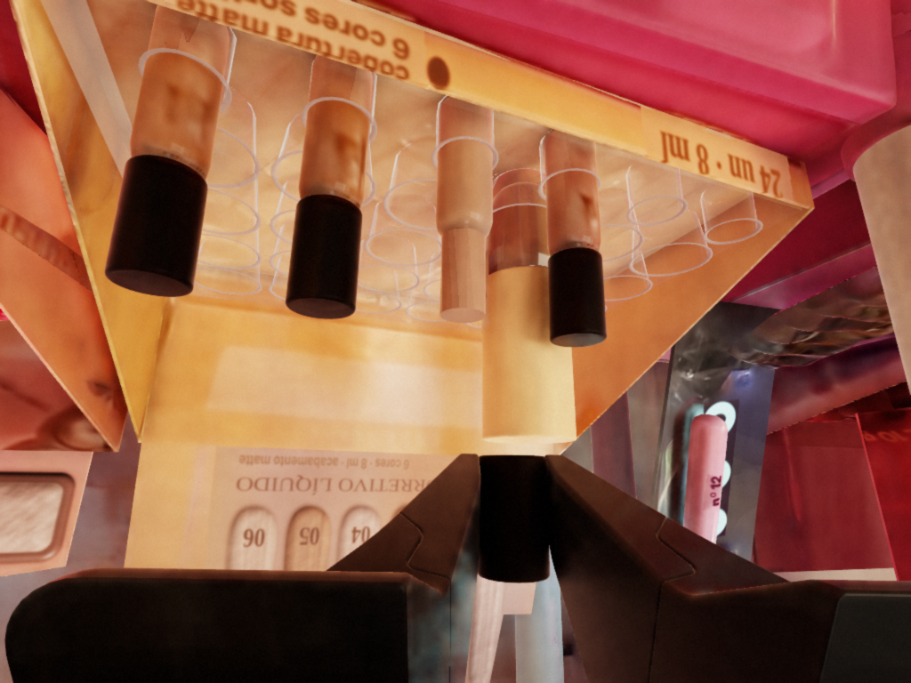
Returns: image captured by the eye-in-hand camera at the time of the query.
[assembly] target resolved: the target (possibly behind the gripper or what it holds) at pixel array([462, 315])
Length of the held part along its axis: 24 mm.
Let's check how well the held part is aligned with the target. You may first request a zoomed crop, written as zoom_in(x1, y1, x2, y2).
zoom_in(350, 210, 770, 630)
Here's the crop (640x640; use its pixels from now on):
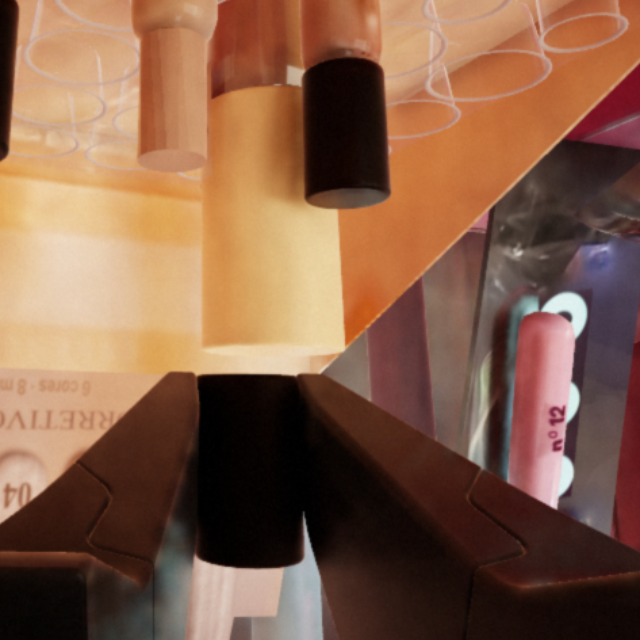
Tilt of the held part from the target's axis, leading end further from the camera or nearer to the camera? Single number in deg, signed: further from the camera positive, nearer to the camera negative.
-0.7
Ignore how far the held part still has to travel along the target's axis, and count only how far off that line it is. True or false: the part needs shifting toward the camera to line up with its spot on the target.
False
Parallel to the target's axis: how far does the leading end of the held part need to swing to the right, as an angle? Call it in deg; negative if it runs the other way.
-0.1
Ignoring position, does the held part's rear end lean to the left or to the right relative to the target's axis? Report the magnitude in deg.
Left, 0.1 degrees
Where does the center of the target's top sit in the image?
[171, 161]
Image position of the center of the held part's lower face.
[246, 375]
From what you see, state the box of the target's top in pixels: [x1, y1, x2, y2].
[137, 149, 206, 172]
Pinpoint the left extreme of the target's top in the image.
[136, 161]
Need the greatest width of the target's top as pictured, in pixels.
70 px
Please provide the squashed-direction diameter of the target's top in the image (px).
23 px
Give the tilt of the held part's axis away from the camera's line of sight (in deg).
87.9 degrees
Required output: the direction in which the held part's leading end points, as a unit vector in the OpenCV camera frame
[0.01, -0.96, 0.27]
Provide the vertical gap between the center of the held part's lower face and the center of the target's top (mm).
32.6 mm
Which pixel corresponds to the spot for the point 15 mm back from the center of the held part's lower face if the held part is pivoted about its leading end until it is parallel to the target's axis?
[248, 488]
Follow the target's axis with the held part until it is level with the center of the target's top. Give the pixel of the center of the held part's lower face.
[242, 158]
